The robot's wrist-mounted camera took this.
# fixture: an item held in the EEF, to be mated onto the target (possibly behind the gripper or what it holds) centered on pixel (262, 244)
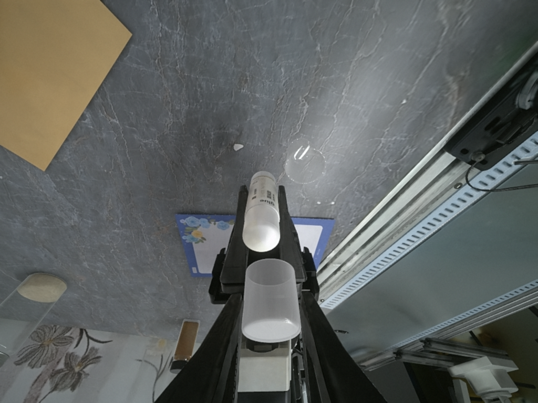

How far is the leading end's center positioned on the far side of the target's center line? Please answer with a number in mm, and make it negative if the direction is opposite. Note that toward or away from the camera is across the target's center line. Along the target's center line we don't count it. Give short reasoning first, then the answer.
Leading end at [270, 273], target at [262, 244]
Gap along the axis ≈ 20.9 mm
Pushed straight on, it lands at [269, 242]
Its miss has a component of 2.0 px towards the camera
Scale that way ≈ 1.09 px/mm
Offset = 2.0 / 1.09 = 1.8 mm
Final answer: -1.8
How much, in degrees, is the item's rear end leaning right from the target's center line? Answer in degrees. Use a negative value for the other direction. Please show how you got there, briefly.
Leading end at [270, 273]
20 mm back along its center line: [271, 313]
If it were straight, that would be at [271, 312]
The difference has a component of 0.1 px left
At about 2.23 px/mm, that's 0.1 / 2.23 = 0.0 mm
Its rear end leans asin(0.0 / 20) = 0° that way
Final answer: 0
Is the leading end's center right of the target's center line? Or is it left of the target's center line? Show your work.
Leading end at [270, 273], target at [262, 244]
Gap along the axis ≈ 20.9 mm
Pushed straight on, it lands at [269, 242]
Its miss has a component of 7.3 px right
Scale that way ≈ 1.65 px/mm
Offset = 7.3 / 1.65 = 4.4 mm
Final answer: right
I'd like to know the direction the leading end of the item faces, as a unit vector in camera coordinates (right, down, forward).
[-0.01, -0.62, 0.78]
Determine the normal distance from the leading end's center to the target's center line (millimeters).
4.8
